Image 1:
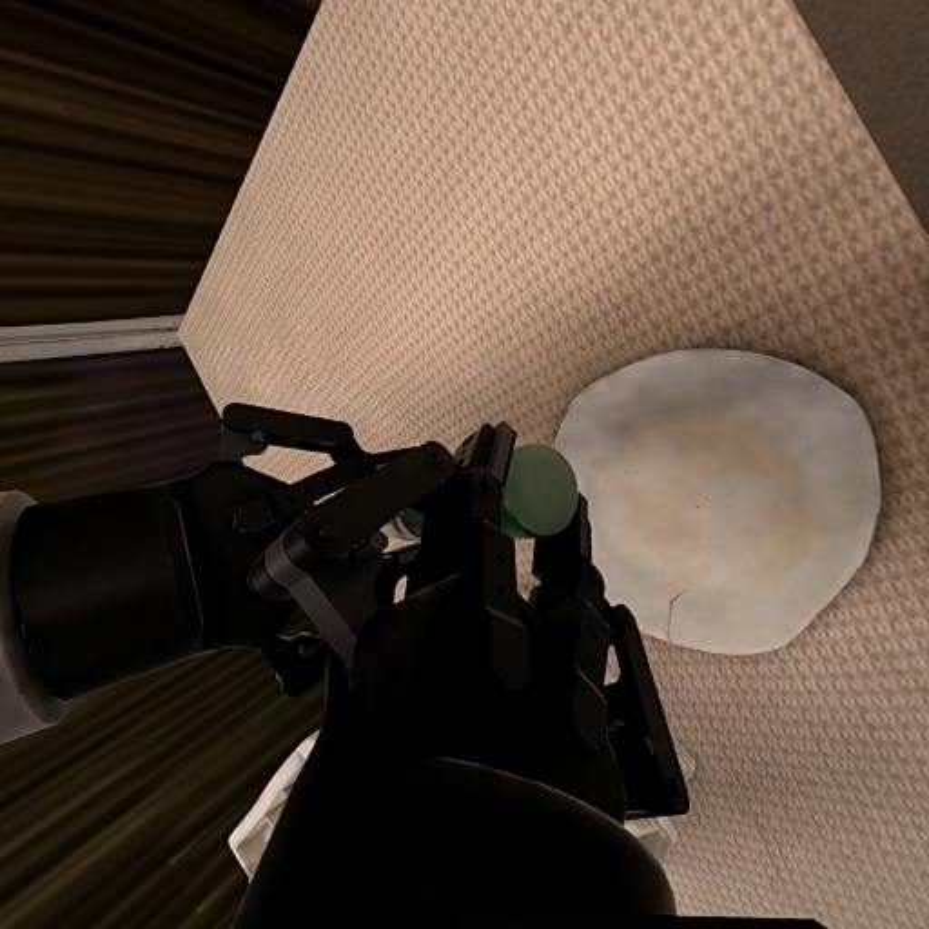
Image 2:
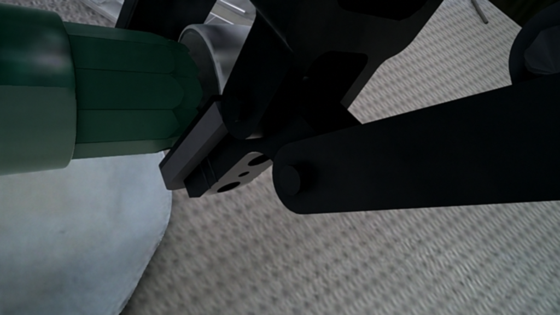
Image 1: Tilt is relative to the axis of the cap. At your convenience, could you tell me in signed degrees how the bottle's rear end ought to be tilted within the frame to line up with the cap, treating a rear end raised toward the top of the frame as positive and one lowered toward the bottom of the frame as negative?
+3°

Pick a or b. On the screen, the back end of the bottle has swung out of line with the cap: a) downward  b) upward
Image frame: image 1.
a

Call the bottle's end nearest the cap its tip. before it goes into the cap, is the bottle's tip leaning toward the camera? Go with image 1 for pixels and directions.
no

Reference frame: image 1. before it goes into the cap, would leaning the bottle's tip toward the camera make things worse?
no

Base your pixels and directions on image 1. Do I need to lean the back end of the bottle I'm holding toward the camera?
No.
